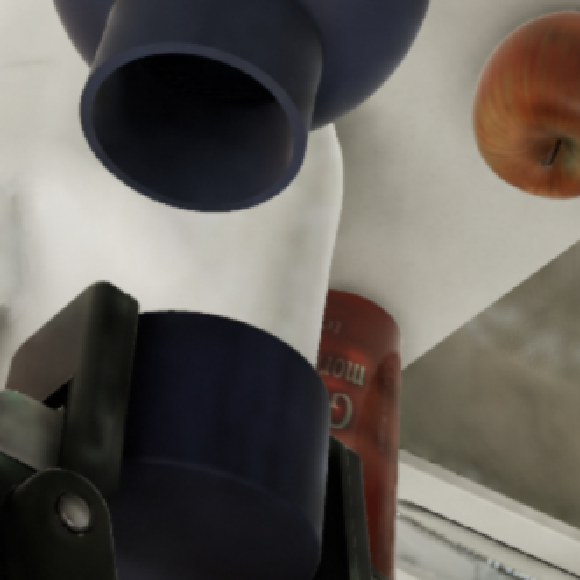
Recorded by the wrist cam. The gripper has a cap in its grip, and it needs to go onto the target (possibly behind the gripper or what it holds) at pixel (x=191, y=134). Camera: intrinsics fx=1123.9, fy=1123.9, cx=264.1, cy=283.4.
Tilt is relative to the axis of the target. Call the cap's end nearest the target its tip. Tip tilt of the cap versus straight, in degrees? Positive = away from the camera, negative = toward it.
+5°
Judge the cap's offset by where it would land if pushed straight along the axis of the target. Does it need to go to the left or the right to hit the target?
left
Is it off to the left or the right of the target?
right
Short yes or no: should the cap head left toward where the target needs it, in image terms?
Yes
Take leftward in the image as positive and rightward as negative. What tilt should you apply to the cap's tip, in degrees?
-2°
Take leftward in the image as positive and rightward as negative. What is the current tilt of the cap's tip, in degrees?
2°
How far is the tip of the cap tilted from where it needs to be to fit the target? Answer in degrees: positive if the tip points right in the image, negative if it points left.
-2°
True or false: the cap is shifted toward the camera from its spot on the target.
False
